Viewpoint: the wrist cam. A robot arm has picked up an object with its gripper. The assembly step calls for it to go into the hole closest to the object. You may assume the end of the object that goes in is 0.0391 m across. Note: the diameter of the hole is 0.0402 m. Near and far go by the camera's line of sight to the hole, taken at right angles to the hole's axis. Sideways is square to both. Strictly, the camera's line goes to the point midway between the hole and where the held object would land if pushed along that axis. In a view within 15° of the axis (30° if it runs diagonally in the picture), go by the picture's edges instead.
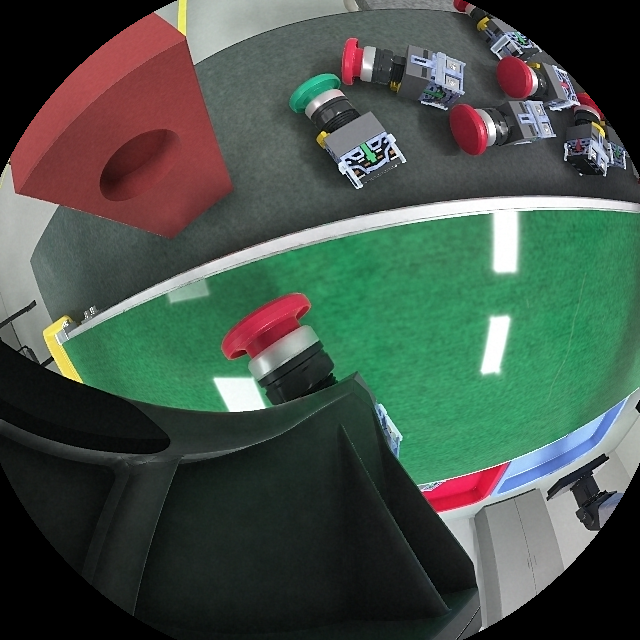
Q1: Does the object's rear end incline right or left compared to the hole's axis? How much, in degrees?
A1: Left, 7 degrees
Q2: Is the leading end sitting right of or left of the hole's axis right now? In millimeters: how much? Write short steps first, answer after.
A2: Leading end at (259, 316), hole at (141, 167)
Gap along the axis ≈ 83.7 mm
Pushed straight in, it lands at (149, 164)
Its miss has a component of 8.0 px right
Scale that way ≈ 2.38 px/mm
Offset = 8.0 / 2.38 = 3.4 mm
Answer: Right, 3.4 mm
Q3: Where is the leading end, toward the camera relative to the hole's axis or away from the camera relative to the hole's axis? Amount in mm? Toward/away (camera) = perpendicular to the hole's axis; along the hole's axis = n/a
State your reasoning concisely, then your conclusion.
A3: Leading end at (259, 316), hole at (141, 167)
Gap along the axis ≈ 83.7 mm
Pushed straight in, it lands at (149, 164)
Its miss has a component of 2.1 px away from the camera
Scale that way ≈ 1.25 px/mm
Offset = 2.1 / 1.25 = 1.7 mm
Answer: Away, 1.7 mm
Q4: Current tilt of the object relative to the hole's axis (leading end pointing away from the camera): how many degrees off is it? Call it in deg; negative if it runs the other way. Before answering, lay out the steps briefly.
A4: If it were straight, the object would be seen about 97° from end-on
It's seen about 77° from end-on
Its rear end leans 97 - 77 = 20° toward the camera, so its leading end points away from the camera
Answer: +20
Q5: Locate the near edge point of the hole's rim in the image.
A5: (125, 142)
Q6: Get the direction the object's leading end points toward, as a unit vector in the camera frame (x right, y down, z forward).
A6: [-0.56, -0.82, 0.07]
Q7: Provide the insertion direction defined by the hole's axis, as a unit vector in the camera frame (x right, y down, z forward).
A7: [-0.57, -0.77, -0.29]
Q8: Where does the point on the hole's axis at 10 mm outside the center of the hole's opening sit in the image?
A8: (151, 181)
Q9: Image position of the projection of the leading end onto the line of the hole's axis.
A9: (253, 322)
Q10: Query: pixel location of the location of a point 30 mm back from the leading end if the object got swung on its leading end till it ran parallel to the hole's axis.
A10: (304, 370)
